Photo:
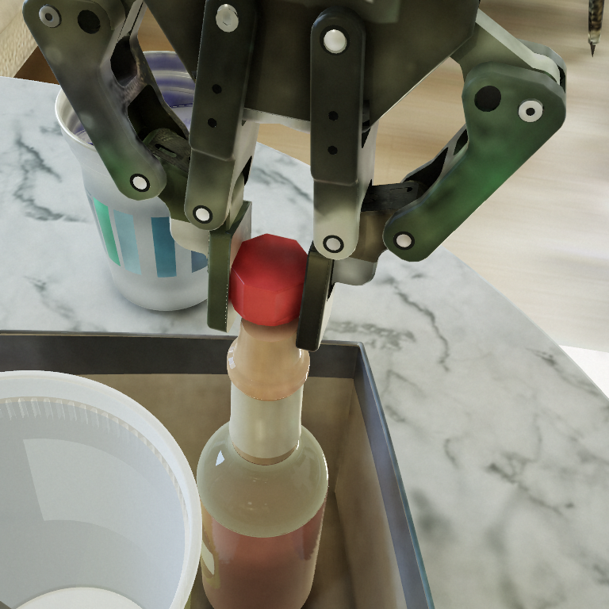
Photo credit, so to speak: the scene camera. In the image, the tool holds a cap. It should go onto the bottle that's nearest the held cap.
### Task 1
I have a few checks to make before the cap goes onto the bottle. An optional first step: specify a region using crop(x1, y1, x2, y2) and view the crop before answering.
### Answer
crop(190, 250, 320, 380)
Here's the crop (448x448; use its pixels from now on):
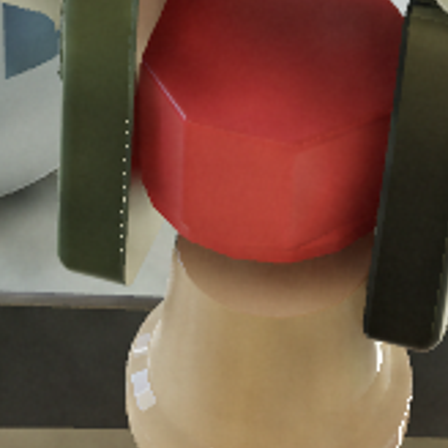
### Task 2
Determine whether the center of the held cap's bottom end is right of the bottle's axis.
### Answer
No
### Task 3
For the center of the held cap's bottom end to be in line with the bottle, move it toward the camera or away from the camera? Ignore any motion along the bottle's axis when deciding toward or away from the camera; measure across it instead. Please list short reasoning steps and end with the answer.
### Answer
Lower end at [271, 160], bottle at [276, 241]
Gap along the axis ≈ 2.3 mm
Pushed straight on, it lands at [270, 178]
Its miss has a component of 62.9 px away from the camera
Scale that way ≈ 8.33 px/mm
Offset = 62.9 / 8.33 = 7.6 mm
=> Toward
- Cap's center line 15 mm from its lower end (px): [277, 41]
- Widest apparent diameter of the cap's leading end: 265 px
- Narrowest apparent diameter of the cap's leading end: 197 px
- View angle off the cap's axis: 43°
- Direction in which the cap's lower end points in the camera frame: [-0.07, 0.67, 0.74]
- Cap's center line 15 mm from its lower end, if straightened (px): [277, 39]
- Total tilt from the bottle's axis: 1°
